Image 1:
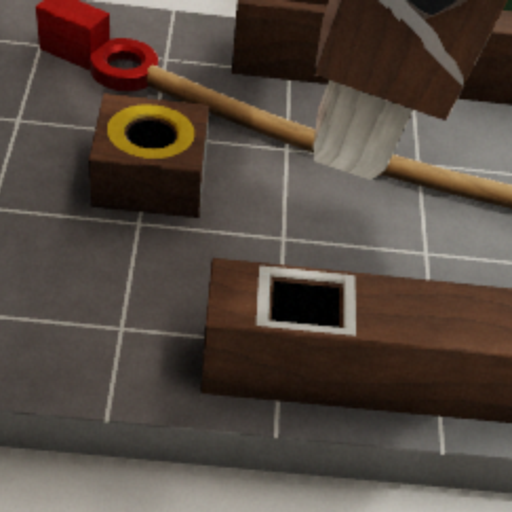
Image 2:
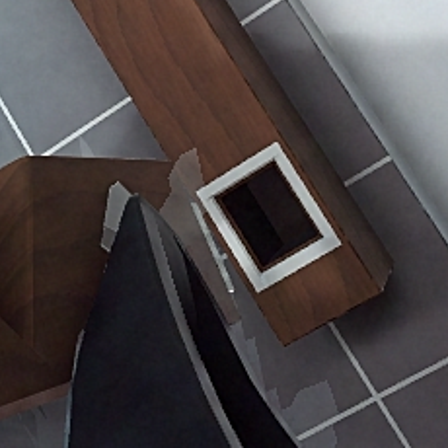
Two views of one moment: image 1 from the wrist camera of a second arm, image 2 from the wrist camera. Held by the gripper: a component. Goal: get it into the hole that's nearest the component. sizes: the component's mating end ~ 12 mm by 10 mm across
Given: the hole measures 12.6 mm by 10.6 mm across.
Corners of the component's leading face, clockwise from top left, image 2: [150, 235], [203, 208], [236, 284], [181, 310]
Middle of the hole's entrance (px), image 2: [267, 217]
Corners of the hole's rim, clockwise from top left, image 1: [271, 274], [342, 282], [343, 325], [269, 318]
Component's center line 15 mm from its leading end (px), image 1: [380, 70]
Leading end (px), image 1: [344, 156]
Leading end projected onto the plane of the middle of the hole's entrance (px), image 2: [243, 216]
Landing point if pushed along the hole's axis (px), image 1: [317, 288]
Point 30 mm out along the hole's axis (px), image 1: [334, 154]
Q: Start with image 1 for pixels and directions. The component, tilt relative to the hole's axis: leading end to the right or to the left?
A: Left
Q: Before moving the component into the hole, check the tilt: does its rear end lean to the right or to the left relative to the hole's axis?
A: Right
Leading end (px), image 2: [192, 259]
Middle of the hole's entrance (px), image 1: [306, 299]
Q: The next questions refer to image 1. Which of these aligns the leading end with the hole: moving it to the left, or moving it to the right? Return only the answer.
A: Left
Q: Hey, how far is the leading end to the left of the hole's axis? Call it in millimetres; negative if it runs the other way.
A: -2
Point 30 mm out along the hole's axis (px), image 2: [215, 265]
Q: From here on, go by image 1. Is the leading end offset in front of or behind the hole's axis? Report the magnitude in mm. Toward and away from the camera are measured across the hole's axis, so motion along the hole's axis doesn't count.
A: 3 mm behind
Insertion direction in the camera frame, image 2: [0.34, 0.00, 0.94]
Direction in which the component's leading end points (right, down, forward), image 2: [0.42, 0.16, 0.89]
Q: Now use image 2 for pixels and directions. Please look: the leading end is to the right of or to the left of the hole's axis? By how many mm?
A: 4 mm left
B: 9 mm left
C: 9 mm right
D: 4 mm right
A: A
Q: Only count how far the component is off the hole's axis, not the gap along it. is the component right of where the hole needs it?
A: no
